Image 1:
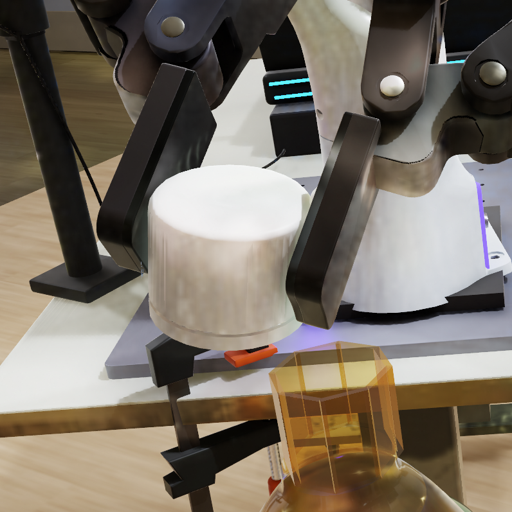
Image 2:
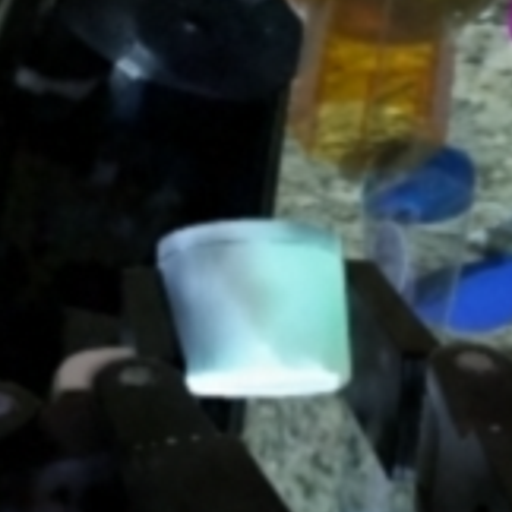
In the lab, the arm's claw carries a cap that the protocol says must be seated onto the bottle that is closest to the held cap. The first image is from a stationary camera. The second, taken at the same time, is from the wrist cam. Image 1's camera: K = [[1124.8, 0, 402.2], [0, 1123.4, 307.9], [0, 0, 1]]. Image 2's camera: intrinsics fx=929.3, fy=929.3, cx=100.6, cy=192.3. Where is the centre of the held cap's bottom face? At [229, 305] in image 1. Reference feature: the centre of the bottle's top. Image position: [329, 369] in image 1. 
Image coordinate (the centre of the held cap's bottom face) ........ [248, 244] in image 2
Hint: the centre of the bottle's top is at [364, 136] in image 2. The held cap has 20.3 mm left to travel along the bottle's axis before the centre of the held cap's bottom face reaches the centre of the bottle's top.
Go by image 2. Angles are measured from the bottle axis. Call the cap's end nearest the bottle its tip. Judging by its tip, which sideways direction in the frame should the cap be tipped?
Right
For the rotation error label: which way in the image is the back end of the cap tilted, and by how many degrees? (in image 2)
Right, 12°
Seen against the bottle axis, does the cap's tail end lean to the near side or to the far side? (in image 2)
Far side
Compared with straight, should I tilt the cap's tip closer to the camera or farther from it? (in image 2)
Farther from the camera.
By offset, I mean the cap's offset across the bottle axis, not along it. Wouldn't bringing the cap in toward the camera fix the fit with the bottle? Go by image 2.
Yes
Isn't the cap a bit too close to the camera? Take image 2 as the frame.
No
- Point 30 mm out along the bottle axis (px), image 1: [309, 240]
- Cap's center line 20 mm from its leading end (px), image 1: [229, 219]
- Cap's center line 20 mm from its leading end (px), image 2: [251, 358]
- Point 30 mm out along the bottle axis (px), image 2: [339, 297]
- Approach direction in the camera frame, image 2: [0.25, -0.88, 0.40]
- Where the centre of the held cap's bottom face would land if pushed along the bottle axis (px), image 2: [268, 145]
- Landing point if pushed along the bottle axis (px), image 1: [246, 393]
